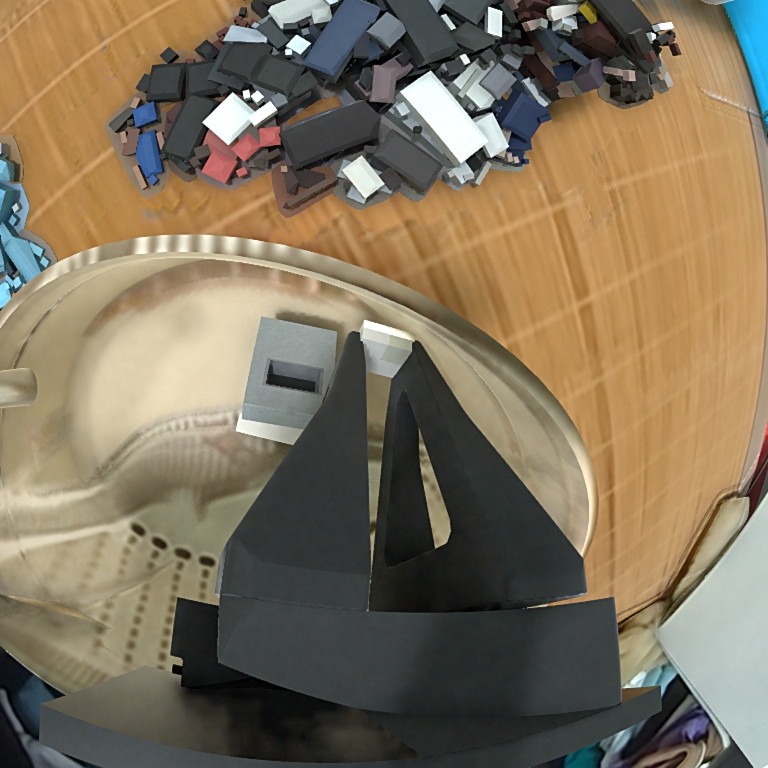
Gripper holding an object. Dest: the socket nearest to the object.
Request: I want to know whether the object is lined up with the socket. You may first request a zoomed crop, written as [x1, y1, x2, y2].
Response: [210, 280, 490, 560]
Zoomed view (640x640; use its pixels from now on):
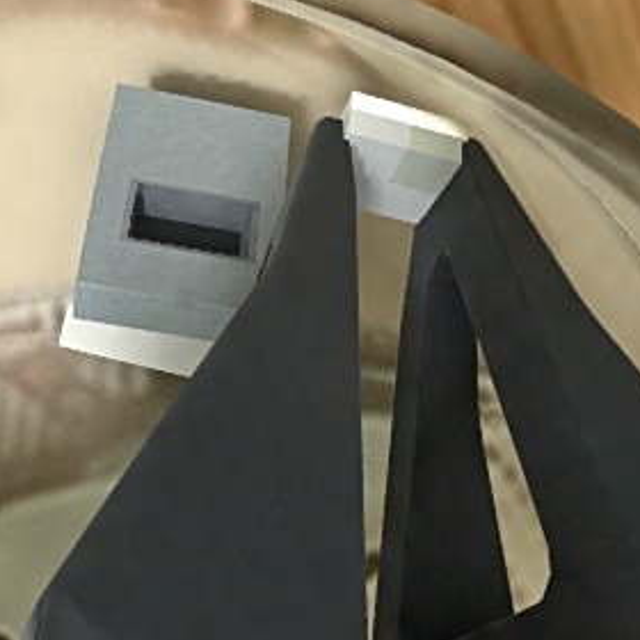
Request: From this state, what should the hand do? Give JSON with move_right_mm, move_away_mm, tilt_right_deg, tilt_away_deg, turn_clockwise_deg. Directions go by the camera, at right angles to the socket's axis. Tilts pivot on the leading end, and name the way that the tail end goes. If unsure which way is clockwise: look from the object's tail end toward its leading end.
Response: {"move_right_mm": -21.7, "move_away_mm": 0.8, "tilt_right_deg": 0, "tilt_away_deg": 3, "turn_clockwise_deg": -4}
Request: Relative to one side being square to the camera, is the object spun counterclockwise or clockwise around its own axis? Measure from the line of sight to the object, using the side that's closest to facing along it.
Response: counterclockwise
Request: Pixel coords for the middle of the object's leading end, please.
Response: [371, 191]
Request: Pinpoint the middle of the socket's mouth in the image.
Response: [191, 220]
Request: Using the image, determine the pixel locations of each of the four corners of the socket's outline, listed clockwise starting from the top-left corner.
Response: [137, 182], [253, 204], [248, 259], [127, 237]
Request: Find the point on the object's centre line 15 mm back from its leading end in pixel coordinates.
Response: [410, 128]
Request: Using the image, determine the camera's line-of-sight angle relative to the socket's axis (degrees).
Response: 32°
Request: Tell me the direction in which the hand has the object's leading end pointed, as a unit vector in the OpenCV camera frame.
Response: [-0.33, 0.46, 0.82]
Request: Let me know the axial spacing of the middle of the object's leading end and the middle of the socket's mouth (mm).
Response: 26 mm
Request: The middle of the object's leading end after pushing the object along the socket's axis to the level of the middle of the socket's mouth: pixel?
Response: [316, 281]
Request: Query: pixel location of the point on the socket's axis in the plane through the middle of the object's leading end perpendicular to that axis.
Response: [224, 119]
